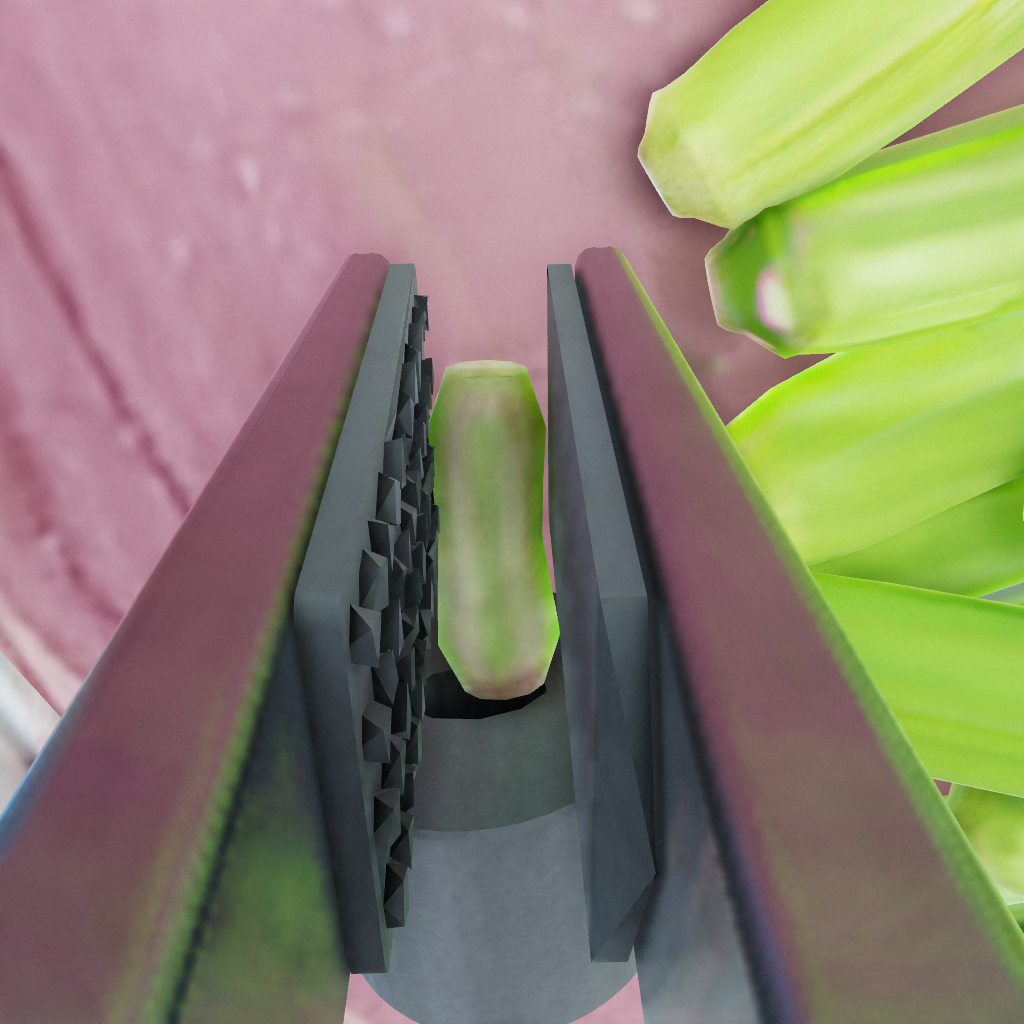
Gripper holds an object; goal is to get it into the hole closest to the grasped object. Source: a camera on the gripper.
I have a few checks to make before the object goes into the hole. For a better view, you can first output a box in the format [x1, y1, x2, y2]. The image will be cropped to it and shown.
[250, 240, 860, 850]
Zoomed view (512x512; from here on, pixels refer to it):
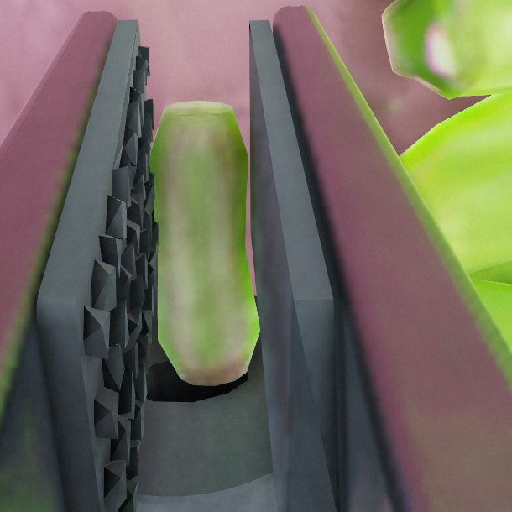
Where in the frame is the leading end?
(213, 371)
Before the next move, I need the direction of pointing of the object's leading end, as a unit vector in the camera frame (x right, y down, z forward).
[0.09, 0.91, 0.42]
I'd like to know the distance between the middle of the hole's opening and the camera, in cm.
10.2 cm
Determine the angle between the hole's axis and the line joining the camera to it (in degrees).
50 degrees
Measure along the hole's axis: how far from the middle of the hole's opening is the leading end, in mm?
1 mm
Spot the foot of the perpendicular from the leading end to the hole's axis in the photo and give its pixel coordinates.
(188, 371)
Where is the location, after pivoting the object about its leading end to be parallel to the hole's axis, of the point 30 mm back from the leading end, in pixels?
(183, 136)
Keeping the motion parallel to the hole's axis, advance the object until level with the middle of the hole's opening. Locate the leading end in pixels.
(214, 378)
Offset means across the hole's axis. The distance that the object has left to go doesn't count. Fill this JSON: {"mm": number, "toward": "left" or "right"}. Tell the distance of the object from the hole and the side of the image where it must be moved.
{"mm": 3, "toward": "left"}
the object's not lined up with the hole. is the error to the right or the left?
to the right
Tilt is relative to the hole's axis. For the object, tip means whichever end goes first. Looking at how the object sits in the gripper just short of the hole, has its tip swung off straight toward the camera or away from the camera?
Its tip has swung 6° toward the camera.
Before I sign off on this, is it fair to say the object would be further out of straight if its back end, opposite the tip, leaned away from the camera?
Yes
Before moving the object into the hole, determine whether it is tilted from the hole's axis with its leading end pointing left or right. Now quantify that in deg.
left, 1 degree
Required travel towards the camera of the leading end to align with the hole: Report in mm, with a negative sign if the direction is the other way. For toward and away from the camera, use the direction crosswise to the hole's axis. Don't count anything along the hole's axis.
-1
